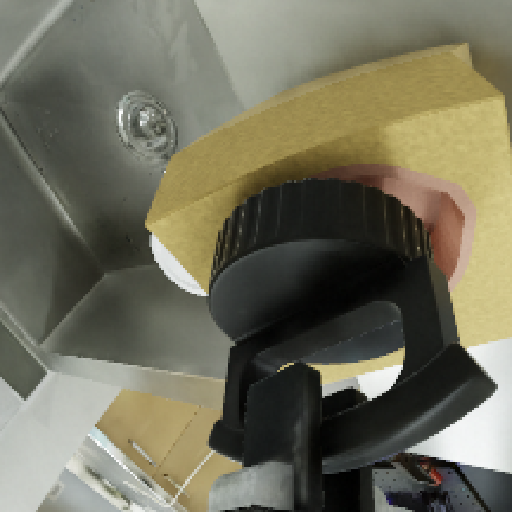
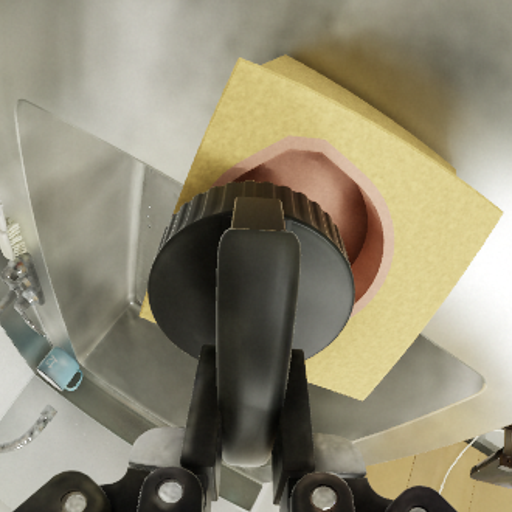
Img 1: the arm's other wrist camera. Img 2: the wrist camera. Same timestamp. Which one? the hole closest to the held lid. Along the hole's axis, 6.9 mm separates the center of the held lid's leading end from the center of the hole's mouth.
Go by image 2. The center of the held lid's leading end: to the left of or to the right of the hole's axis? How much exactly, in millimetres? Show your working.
Leading end at [251, 267], hole at [294, 251]
Gap along the axis ≈ 6.9 mm
Pushed straight in, it lands at [253, 260]
Its miss has a component of 40.9 px to the left
Scale that way ≈ 2.63 px/mm
Offset = 40.9 / 2.63 = 15.6 mm
So: 15.6 mm left
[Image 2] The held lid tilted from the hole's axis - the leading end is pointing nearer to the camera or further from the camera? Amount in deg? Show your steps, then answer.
If it were straight, the held lid would be seen about 26° from end-on
It's seen about 35° from end-on
Its back end leans 35 - 26 = 9° further from the camera, so its leading end points nearer to the camera
So: 9 deg nearer
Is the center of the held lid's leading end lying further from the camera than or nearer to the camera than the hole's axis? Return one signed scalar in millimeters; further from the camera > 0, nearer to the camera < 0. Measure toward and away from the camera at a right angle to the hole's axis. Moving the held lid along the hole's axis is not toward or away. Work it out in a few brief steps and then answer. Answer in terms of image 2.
Image 2: leading end at [251, 267], hole at [294, 251]
Image 1: leading end at [324, 259], hole at [362, 262]
Let g be the gap along the axis, d the offset away from image 2's camera, and s the offset to the right in image 2
s ≈ -15.6 mm
In image 2 it looks 4.5 mm out along the axis: 0.39 g + 0.91 d + 0.13 s = 4.5
In image 1 it looks -3.3 mm out along the axis: 0.68 g + 0.4 d + 0.62 s = -3.3
Solving: g = 6.9 mm, d = 4.2 mm
So: +4.2
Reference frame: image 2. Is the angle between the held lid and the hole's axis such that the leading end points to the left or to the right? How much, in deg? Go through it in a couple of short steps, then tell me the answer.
Leading end at [251, 267]
50 mm back along its center line: [248, 377]
If it were straight, that would be at [238, 355]
The difference has a component of 9.8 px to the right
At about 3.89 px/mm, that's 9.8 / 3.89 = 2.5 mm
Its back end leans asin(2.5 / 50) = 3° that way, so its leading end points to the left
So: 3 deg left
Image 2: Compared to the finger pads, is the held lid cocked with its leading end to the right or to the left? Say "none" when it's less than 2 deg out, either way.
none
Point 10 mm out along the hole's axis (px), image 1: [366, 282]
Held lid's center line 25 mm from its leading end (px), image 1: [323, 325]
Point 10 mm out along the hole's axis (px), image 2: [295, 262]
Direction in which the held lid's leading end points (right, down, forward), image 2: [-0.01, -0.63, 0.77]
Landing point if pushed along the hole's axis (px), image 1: [322, 246]
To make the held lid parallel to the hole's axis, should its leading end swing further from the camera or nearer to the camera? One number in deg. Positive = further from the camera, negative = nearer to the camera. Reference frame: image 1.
+8
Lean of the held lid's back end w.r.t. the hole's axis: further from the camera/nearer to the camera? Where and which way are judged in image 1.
Further
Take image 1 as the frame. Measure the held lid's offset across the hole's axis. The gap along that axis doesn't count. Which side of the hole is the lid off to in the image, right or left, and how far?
Left, 12.5 mm
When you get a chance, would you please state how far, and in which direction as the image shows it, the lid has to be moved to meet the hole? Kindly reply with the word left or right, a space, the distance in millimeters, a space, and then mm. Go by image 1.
right 12.5 mm
